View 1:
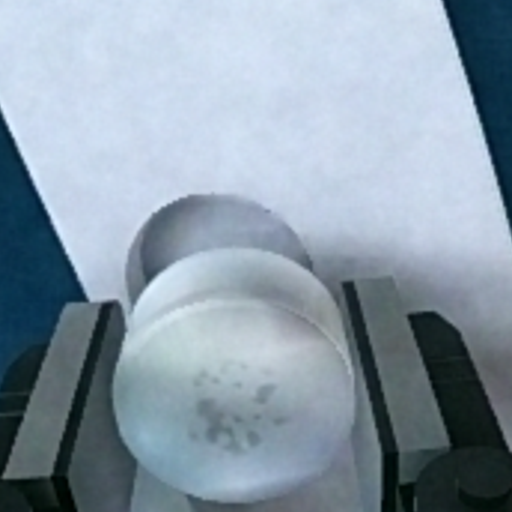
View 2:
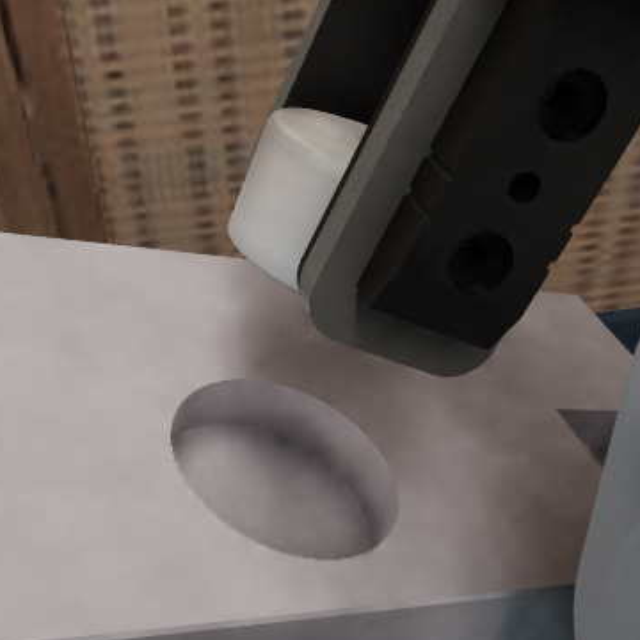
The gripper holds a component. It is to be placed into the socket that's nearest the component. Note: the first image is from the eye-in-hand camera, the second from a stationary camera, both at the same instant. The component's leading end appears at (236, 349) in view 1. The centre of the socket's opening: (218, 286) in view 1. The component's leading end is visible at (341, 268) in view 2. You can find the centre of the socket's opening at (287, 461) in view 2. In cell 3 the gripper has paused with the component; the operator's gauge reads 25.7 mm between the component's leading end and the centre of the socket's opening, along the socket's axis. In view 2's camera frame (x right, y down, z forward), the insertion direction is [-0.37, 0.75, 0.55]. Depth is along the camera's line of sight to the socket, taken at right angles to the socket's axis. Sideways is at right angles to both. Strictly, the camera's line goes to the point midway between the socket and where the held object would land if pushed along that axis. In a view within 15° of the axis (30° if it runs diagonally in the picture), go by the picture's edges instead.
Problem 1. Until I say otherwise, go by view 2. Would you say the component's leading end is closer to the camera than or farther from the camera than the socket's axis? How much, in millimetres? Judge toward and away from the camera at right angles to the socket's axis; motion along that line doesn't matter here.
farther, 6.5 mm

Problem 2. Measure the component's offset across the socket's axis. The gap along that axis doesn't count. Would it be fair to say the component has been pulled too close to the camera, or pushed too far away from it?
pushed

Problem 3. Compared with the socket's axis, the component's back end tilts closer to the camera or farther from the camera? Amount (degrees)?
farther, 9 deg

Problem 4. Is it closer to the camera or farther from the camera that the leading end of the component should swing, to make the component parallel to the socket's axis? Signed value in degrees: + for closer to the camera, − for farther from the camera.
-9

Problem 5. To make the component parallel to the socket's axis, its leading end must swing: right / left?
left

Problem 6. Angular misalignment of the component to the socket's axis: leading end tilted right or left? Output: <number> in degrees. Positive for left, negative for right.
-3

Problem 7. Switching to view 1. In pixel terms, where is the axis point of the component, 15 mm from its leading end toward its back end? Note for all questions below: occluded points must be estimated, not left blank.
(234, 409)

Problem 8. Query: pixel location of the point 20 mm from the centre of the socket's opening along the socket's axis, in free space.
(190, 343)

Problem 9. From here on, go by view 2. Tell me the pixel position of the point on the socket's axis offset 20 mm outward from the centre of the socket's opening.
(349, 347)

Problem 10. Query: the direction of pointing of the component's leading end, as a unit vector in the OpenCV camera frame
[-0.35, 0.84, 0.41]

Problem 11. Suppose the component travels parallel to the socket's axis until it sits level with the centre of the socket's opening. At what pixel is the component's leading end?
(266, 417)

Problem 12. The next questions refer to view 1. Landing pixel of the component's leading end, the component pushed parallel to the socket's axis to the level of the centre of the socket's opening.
(266, 274)

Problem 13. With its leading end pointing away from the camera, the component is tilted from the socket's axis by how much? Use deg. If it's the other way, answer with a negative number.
4

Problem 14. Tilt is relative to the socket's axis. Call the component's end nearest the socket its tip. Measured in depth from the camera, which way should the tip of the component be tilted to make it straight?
Toward the camera
